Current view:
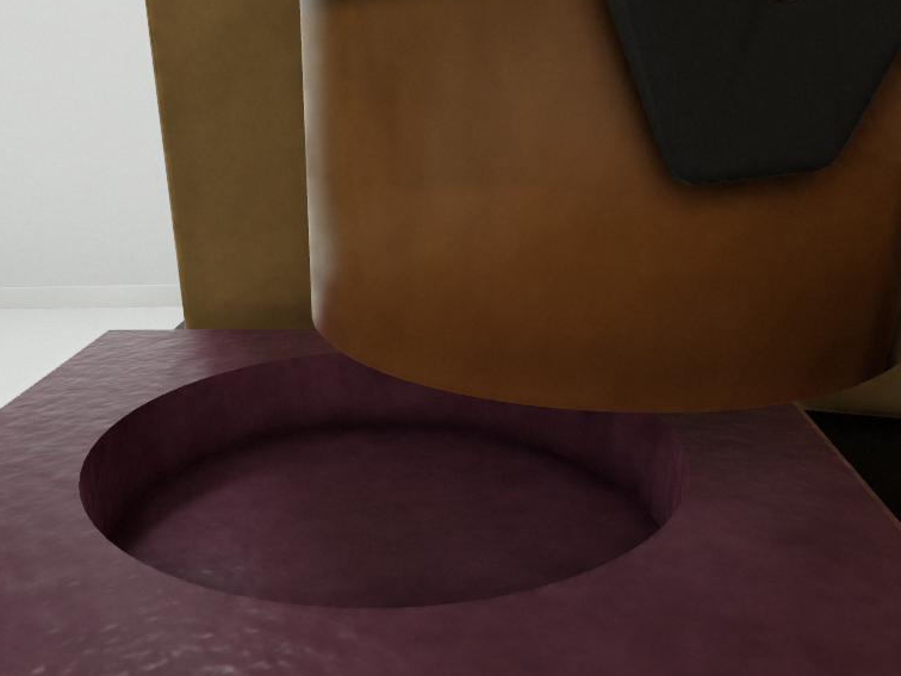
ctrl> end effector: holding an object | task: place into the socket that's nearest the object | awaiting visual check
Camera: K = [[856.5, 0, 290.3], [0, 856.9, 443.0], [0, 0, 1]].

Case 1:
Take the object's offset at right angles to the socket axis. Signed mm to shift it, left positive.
30 mm

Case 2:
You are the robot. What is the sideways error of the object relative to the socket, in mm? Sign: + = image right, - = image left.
+30 mm

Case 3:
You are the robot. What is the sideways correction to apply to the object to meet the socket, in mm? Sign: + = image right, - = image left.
-30 mm

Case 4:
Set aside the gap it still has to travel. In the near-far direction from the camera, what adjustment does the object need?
Move it nearer the camera.

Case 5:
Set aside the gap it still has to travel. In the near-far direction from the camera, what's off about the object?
It's too far from the camera.

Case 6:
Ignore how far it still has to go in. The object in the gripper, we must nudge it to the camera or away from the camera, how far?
To the camera, 20 mm.
